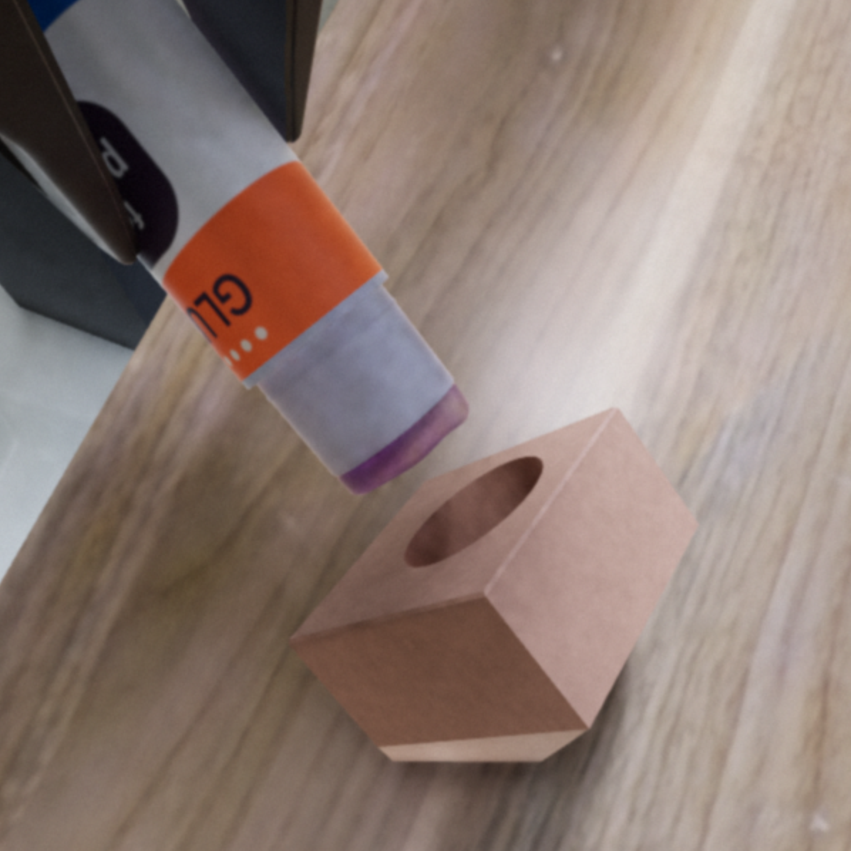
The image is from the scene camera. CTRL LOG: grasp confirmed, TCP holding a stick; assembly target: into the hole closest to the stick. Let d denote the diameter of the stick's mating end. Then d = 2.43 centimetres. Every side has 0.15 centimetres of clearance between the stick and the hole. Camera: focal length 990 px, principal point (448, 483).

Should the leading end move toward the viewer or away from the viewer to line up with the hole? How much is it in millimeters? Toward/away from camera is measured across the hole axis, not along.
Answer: 0 mm

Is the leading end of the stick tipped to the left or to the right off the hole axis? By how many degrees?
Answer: right, 1°

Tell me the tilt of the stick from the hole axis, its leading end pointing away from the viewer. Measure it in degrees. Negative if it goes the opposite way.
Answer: -3

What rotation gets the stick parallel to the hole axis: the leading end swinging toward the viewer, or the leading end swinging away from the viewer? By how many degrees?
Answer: away, 3°
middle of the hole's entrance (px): (472, 510)
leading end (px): (416, 454)
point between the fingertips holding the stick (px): (207, 188)
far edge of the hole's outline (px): (457, 491)
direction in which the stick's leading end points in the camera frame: [0.61, 0.77, 0.21]
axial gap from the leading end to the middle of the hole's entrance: 13 mm
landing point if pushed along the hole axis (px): (464, 517)
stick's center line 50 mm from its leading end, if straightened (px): (210, 186)
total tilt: 3°
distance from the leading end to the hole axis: 2 mm
